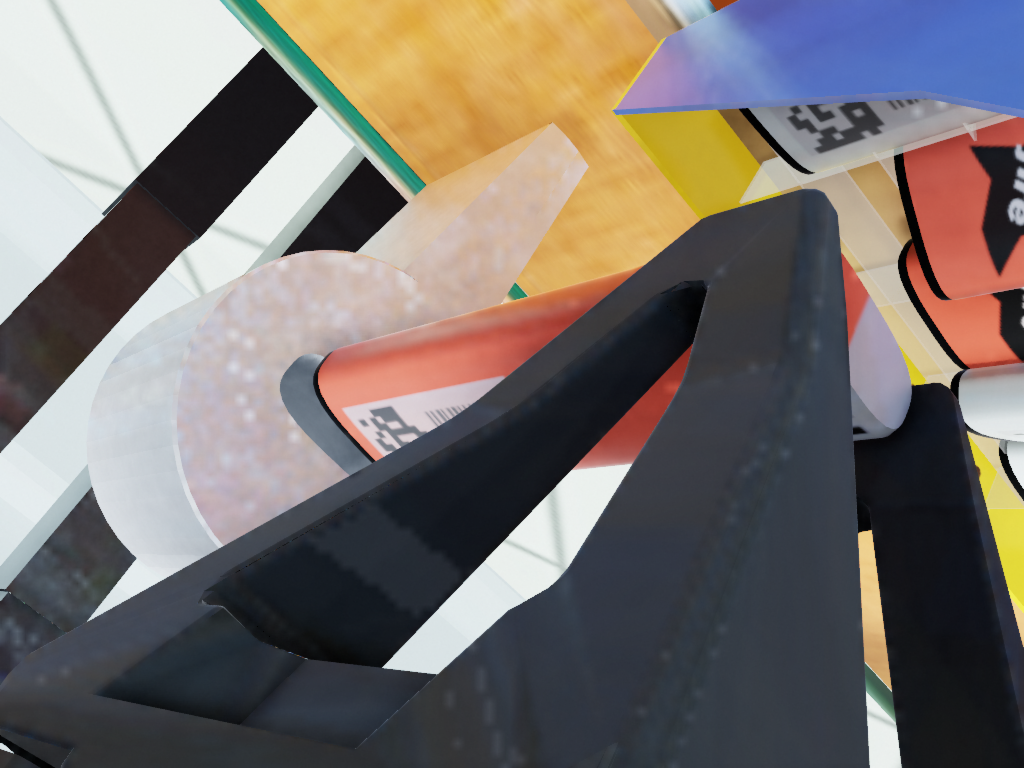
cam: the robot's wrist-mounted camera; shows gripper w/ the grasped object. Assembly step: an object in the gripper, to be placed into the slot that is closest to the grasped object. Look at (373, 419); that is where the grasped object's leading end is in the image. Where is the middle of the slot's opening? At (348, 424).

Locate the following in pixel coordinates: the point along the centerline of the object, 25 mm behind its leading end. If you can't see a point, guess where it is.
(483, 399)
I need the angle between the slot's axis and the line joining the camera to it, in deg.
27 deg
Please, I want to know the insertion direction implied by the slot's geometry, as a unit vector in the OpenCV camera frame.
[-0.57, 0.11, 0.81]
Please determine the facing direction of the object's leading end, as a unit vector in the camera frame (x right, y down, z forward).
[-0.67, 0.13, 0.73]
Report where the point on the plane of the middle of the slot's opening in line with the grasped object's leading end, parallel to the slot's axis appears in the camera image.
(352, 423)
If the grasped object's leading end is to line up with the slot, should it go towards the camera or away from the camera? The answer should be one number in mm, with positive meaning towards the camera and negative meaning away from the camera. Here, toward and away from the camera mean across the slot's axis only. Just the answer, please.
1
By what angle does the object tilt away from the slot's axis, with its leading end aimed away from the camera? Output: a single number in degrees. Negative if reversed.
-8
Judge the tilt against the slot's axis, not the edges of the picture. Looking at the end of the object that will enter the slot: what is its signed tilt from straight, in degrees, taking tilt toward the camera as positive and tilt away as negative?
8°
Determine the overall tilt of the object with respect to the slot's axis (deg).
8 deg
